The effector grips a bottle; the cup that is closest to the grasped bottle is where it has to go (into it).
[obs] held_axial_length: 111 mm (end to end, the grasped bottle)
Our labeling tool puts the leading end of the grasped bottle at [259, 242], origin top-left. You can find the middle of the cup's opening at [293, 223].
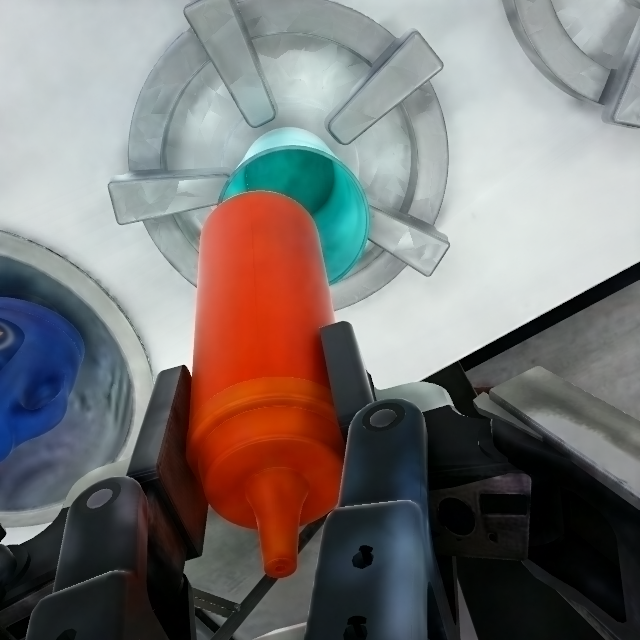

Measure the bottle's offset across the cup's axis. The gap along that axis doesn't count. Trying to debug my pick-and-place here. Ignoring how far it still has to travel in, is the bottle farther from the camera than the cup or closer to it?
Farther
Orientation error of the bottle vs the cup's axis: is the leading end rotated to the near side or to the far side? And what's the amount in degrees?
Near side, 12°
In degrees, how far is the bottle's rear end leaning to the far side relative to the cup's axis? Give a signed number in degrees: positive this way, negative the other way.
12
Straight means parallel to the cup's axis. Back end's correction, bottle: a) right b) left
b
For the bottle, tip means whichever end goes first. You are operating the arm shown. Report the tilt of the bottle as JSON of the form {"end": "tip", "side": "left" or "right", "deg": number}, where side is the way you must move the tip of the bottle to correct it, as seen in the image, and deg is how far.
{"end": "tip", "side": "right", "deg": 3}
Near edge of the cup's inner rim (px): [293, 149]
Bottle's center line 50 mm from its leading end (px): [268, 347]
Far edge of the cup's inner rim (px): [293, 292]
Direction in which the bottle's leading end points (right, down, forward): [-0.11, -0.60, 0.79]
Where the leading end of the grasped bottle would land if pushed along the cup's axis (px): [260, 233]
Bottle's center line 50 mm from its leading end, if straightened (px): [255, 309]
